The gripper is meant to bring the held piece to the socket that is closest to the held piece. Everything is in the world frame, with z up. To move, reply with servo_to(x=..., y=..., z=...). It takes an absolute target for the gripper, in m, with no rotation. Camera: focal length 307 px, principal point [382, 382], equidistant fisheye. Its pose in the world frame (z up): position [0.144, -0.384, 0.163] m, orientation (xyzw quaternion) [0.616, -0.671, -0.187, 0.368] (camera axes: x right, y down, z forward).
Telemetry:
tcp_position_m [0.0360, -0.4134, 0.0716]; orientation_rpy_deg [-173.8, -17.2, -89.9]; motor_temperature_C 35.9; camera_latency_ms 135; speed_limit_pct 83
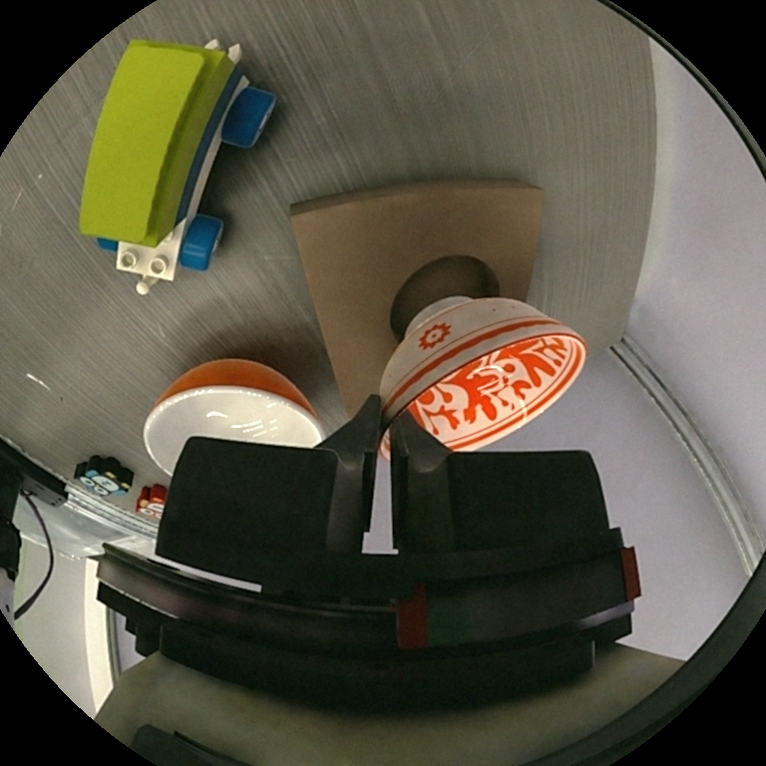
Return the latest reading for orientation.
[-173.8, -17.2, -89.9]

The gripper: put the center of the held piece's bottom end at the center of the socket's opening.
servo_to(x=0.0447, y=-0.4170, z=0.0661)
